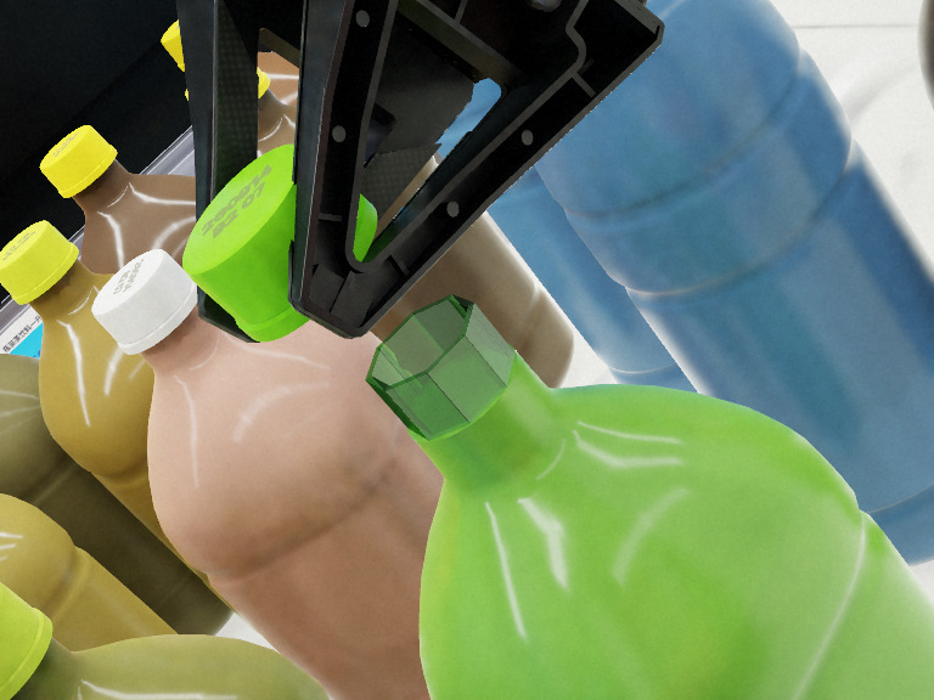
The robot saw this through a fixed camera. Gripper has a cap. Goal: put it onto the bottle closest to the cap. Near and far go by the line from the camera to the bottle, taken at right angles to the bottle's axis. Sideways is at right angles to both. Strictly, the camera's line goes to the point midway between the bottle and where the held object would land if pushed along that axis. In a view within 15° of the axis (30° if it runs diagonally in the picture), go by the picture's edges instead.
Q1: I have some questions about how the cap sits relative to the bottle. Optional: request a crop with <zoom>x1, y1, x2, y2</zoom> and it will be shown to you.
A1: <zoom>190, 70, 660, 540</zoom>
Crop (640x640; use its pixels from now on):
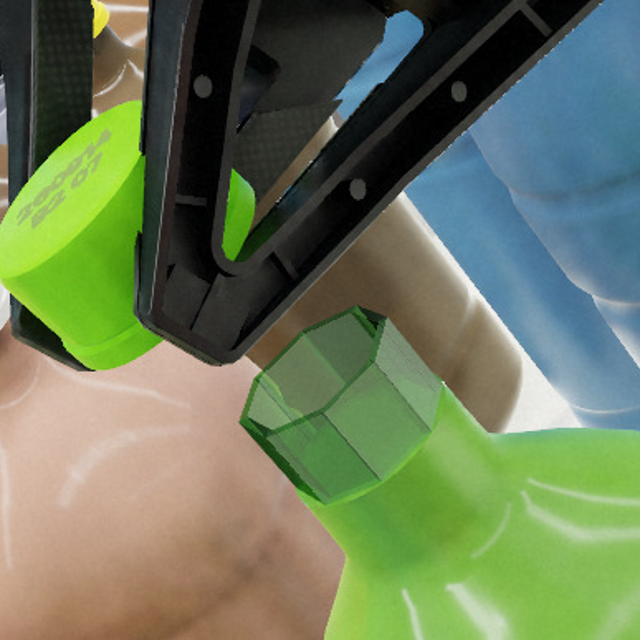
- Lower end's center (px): x=165, y=272
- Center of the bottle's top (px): x=312, y=370
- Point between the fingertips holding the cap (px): x=118, y=331
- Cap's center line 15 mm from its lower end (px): x=84, y=200
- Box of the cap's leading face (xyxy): [79, 178, 255, 370]
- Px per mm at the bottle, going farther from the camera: 3.0
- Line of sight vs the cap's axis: 68 deg
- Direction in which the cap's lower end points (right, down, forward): [0.65, 0.60, 0.47]
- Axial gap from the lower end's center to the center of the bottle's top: 0.0266 m
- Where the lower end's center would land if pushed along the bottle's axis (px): x=283, y=409
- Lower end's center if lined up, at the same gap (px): x=196, y=233
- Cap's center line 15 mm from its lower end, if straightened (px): x=93, y=190

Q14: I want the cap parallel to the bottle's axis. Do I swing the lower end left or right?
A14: Left

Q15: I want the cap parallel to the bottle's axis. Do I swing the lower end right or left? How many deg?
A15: Left, 7 deg

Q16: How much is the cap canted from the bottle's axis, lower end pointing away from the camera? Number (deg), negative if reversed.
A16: +1

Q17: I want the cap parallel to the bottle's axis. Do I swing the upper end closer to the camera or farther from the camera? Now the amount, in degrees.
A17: Farther, 1 deg

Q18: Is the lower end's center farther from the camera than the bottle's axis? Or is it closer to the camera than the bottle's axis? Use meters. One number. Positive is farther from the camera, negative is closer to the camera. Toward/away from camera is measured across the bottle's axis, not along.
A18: -0.0036

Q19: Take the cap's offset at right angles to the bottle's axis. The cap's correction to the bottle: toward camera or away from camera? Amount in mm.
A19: Away from camera, 3.6 mm.
